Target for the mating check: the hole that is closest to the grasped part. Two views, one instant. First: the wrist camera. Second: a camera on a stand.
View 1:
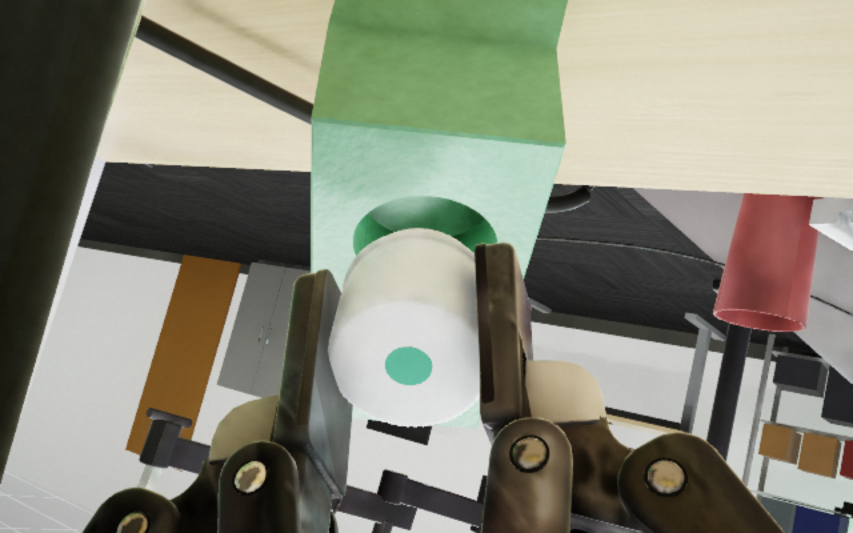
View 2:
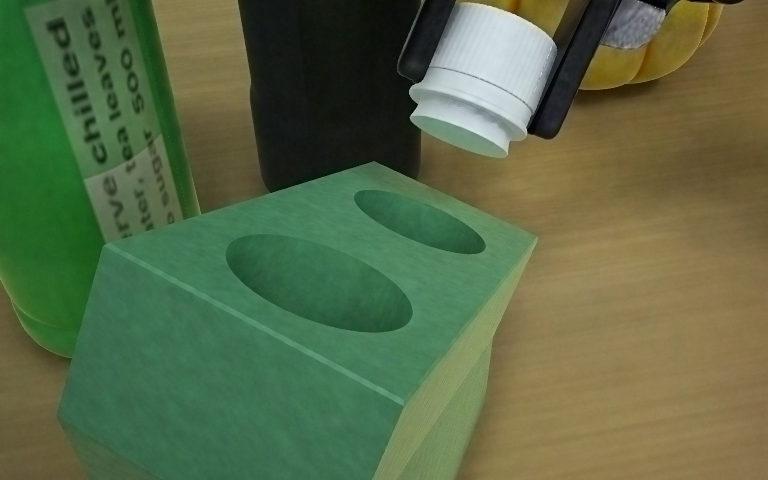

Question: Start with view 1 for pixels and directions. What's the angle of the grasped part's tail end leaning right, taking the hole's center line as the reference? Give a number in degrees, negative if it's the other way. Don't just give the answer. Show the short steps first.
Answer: Leading end at [420, 282]
20 mm back along its center line: [412, 338]
If it were straight, that would be at [416, 363]
The difference has a component of 5.0 px left
At about 5.26 px/mm, that's 5.0 / 5.26 = 1.0 mm
Its tail end leans asin(1.0 / 20) = 3° that way, so its leading end points right
Final answer: -3
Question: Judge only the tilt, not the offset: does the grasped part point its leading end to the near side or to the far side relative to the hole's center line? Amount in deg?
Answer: 20° to the far side
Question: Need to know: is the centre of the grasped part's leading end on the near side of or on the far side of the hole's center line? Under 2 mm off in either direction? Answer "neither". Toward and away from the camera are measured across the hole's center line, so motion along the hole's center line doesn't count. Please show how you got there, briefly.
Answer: View 1: leading end at [420, 282], hole at [425, 246]
View 2: leading end at [457, 137], hole at [420, 220]
Let g be the gap along the axis, d the offset away from view 1's camera, and s the offset to the right in view 1
s ≈ -0.6 mm
In view 1 it looks 7.4 mm out along the axis: 0.76 g + 0.65 d = 7.4
In view 2 it looks 22.3 mm out along the axis: 0.96 g - 0.27 d - 0.04 s = 22.3
Solving: g = 19.9 mm, d = -11.8 mm
Final answer: near side
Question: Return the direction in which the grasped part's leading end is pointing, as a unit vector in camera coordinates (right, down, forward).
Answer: [0.07, -0.51, 0.86]
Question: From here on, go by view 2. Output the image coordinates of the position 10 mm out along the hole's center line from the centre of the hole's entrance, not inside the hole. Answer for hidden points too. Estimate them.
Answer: [435, 182]
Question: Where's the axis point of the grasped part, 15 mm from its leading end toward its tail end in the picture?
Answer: [480, 81]
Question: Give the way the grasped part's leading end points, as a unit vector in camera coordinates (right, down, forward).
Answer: [-0.38, 0.93, -0.03]
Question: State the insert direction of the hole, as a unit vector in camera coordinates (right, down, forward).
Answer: [-0.35, 0.88, 0.31]
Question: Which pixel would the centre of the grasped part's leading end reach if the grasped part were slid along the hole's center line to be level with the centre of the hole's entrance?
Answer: [428, 210]
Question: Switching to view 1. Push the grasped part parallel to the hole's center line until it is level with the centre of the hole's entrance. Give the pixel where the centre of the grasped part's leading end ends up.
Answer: [424, 212]
